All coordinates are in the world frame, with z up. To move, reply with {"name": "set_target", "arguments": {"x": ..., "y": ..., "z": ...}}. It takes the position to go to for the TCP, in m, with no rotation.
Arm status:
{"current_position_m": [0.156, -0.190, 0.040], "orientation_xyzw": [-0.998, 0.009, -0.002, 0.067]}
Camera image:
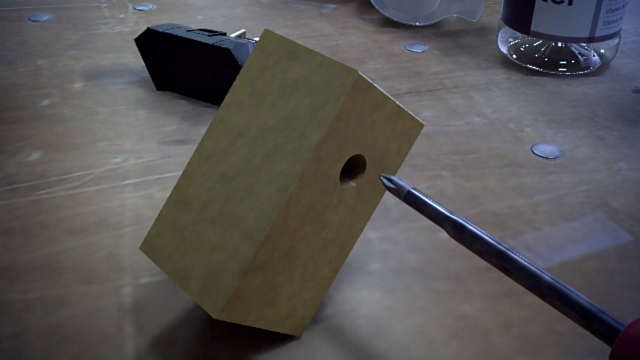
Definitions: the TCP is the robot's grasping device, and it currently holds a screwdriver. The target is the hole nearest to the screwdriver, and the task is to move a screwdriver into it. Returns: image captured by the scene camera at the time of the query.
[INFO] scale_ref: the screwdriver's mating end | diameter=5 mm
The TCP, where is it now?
[0.156, -0.190, 0.040]
